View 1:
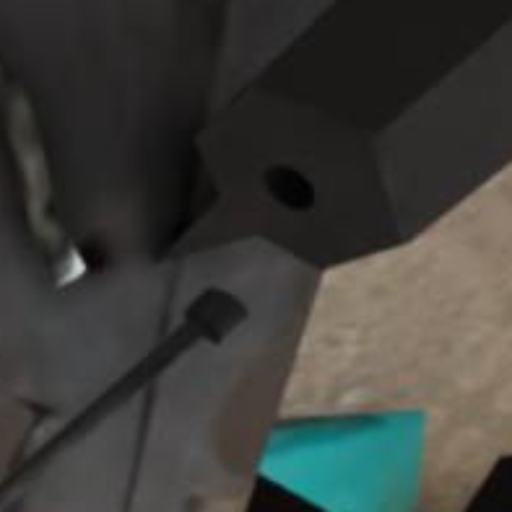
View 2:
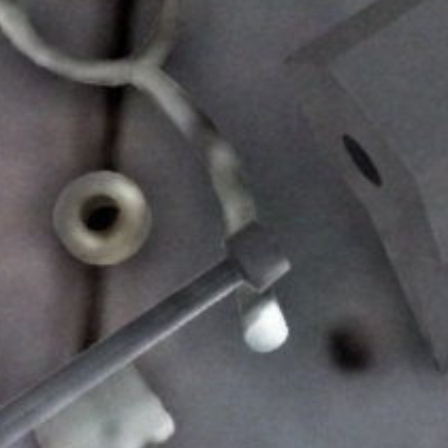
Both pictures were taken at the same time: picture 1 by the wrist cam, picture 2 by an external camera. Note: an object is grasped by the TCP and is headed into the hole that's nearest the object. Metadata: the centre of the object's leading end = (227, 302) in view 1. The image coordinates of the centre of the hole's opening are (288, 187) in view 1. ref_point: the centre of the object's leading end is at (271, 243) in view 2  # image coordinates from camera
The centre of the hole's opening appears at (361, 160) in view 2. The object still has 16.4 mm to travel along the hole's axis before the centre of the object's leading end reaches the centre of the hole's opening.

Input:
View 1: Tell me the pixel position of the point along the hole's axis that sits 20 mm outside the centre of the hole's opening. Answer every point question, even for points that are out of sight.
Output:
(166, 295)

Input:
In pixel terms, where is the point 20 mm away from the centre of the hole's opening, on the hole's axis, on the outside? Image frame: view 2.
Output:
(230, 251)

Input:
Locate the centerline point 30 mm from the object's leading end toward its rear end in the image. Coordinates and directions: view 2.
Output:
(36, 407)

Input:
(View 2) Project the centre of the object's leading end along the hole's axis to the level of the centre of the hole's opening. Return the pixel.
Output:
(382, 165)

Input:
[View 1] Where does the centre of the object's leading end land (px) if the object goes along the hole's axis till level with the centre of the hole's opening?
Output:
(336, 210)

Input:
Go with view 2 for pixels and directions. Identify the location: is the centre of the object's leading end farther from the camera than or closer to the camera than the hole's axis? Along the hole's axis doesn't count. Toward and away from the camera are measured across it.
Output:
closer

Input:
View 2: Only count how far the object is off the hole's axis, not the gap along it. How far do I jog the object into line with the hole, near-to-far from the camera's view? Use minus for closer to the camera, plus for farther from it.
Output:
+7 mm

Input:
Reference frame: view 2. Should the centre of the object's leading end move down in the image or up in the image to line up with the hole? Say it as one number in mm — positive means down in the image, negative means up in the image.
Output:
-2

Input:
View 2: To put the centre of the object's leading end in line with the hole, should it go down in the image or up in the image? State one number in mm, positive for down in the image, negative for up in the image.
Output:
-2

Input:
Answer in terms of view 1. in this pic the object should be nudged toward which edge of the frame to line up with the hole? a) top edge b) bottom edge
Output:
a

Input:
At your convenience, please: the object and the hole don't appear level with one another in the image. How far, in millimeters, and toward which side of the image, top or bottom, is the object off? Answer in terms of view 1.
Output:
Toward the bottom, 7 mm
